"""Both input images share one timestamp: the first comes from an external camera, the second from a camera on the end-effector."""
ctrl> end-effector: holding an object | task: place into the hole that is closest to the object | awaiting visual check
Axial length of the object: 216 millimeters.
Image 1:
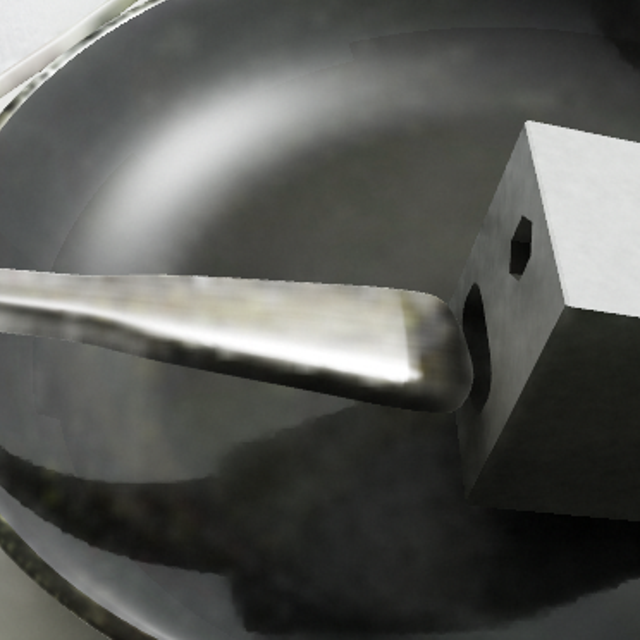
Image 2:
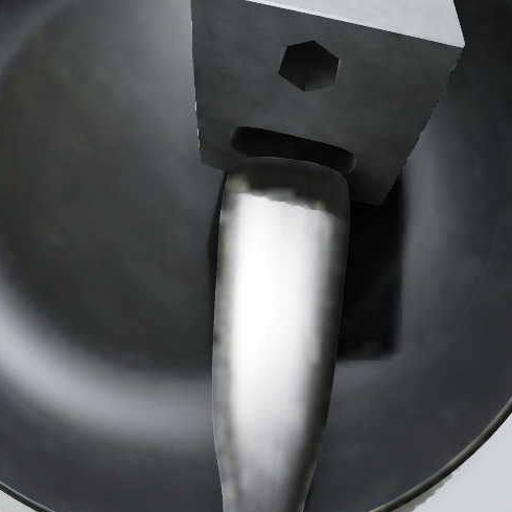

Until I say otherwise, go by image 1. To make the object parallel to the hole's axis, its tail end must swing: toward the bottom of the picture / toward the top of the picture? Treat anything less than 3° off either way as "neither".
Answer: neither
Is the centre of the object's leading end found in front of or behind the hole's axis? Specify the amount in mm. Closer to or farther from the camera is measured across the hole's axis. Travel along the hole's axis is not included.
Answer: 1.6 mm behind
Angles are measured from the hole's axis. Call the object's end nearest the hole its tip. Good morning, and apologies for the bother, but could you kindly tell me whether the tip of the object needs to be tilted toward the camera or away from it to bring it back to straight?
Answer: Toward
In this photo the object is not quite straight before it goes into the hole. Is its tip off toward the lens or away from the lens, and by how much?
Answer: Away from the lens, 9°
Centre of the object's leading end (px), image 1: (467, 355)
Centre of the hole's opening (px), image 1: (476, 346)
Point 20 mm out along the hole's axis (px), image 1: (356, 330)
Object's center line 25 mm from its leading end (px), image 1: (323, 339)
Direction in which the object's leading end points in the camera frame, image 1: [0.88, 0.15, 0.46]
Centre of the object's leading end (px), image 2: (289, 162)
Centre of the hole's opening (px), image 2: (291, 153)
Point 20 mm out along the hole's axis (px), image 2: (268, 244)
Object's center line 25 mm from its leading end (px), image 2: (280, 277)
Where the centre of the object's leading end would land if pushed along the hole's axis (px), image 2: (290, 159)
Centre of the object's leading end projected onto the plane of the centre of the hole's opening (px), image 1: (471, 356)
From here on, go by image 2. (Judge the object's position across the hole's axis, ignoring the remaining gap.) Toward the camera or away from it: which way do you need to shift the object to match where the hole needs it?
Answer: Toward
